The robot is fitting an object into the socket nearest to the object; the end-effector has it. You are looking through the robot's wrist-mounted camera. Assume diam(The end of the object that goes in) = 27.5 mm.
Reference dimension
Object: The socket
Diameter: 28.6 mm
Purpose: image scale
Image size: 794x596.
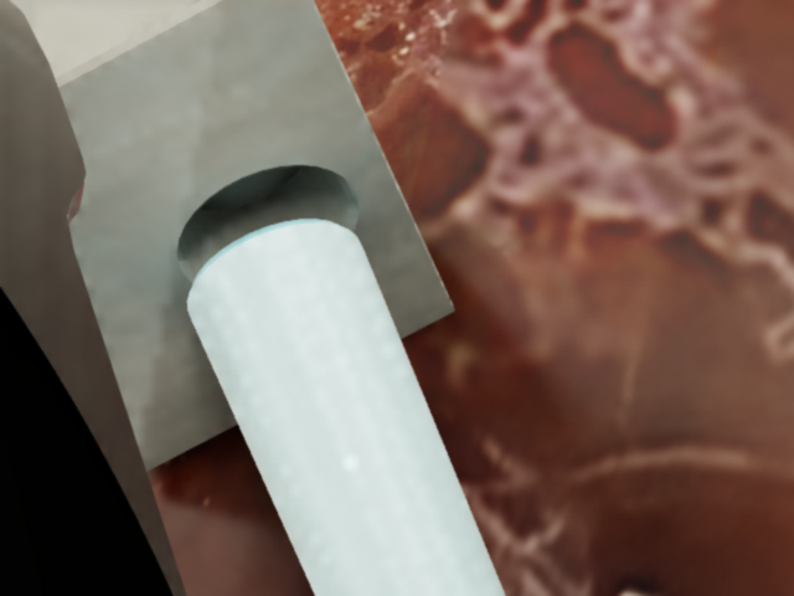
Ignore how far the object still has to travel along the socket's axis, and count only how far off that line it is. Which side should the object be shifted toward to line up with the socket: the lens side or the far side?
the lens side

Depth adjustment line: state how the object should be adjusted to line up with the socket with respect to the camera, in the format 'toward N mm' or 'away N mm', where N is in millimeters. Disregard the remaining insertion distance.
toward 2.5 mm

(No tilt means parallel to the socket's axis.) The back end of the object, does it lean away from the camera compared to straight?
Yes

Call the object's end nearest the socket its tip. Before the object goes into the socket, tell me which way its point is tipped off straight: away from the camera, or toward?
Toward

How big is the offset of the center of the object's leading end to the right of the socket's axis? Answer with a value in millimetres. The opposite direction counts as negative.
-1.9

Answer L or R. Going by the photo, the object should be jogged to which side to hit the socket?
R
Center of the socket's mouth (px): (271, 234)
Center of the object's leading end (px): (270, 264)
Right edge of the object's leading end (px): (347, 231)
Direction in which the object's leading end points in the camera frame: [-0.40, -0.81, 0.42]
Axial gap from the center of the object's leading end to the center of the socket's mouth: 3.2 mm
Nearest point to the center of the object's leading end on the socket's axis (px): (277, 250)
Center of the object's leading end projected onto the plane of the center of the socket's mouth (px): (263, 248)
